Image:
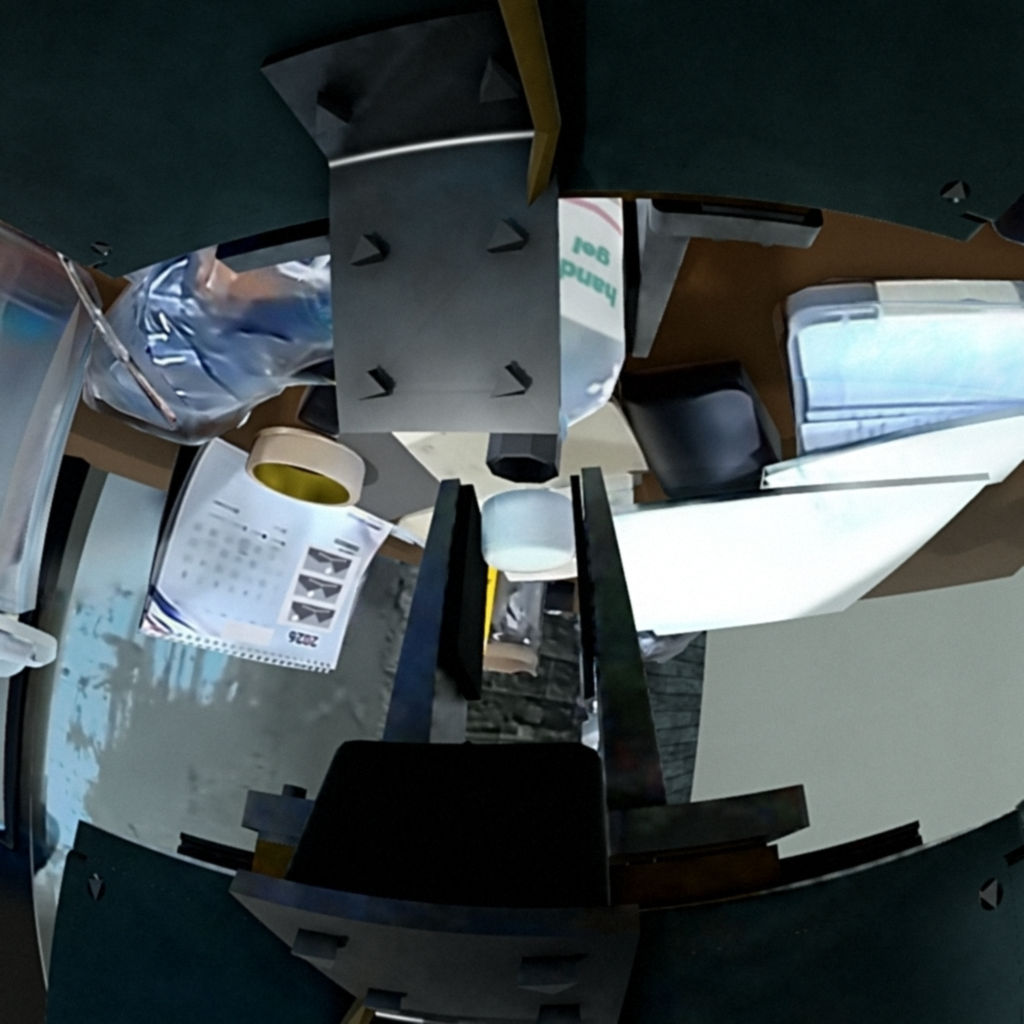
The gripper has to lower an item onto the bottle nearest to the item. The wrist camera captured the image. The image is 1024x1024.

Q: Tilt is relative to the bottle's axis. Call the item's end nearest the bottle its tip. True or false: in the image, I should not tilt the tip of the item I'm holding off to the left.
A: True
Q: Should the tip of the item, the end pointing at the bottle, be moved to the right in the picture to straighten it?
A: Yes
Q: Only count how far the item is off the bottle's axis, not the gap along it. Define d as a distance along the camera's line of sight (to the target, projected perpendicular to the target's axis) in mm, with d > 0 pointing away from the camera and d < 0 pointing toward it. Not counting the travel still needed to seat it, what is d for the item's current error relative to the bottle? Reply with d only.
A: 7
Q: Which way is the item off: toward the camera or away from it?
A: Away from the camera, 7 mm.
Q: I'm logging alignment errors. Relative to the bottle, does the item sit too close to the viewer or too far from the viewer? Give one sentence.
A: It sits too far from the viewer.
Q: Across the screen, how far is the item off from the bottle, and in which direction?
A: 2 mm to the right
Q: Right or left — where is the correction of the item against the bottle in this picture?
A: Left
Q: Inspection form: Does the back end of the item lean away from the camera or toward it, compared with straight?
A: The back end leans 5° toward the camera.
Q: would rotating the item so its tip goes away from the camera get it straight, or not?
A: no
